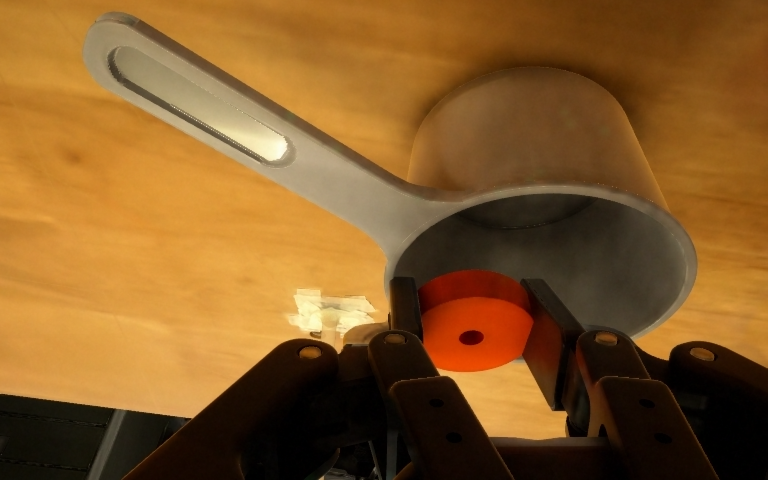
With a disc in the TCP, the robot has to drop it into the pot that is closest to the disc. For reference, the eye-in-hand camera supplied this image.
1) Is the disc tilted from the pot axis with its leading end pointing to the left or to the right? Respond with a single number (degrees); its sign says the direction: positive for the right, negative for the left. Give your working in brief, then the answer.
Leading end at [467, 310]
10 mm back along its center line: [471, 338]
If it were straight, that would be at [468, 339]
The difference has a component of 3.4 px to the right
At about 3.52 px/mm, that's 3.4 / 3.52 = 1.0 mm
Its rear end leans asin(1.0 / 10) = 6° that way, so its leading end points to the left
Answer: -6
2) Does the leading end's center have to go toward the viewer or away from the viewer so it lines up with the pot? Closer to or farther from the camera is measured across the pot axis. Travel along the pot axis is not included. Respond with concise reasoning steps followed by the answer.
Leading end at [467, 310], pot at [531, 292]
Gap along the axis ≈ 3.1 mm
Pushed straight in, it lands at [467, 301]
Its miss has a component of 6.3 px away from the viewer
Scale that way ≈ 1.92 px/mm
Offset = 6.3 / 1.92 = 3.3 mm
Answer: Toward
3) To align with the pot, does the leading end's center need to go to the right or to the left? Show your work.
Leading end at [467, 310], pot at [531, 292]
Gap along the axis ≈ 3.1 mm
Pushed straight in, it lands at [467, 301]
Its miss has a component of 64.8 px to the left
Scale that way ≈ 3.44 px/mm
Offset = 64.8 / 3.44 = 18.8 mm
Answer: Right
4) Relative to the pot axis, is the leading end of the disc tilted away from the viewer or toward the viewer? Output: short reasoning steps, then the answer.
Leading end at [467, 310]
10 mm back along its center line: [471, 338]
If it were straight, that would be at [468, 339]
The difference has a component of 1.4 px toward the viewer
At about 1.81 px/mm, that's 1.4 / 1.81 = 0.8 mm
Its rear end leans asin(0.8 / 10) = 5° that way, so its leading end points away from the viewer
Answer: Away
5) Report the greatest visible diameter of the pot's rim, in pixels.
293
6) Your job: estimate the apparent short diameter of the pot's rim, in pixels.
165
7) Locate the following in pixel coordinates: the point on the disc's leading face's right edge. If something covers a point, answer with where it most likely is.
[529, 303]
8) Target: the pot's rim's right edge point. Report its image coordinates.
[683, 286]
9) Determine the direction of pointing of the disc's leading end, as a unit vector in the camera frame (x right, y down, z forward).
[0.00, -0.70, 0.72]
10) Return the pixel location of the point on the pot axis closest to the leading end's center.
[532, 301]
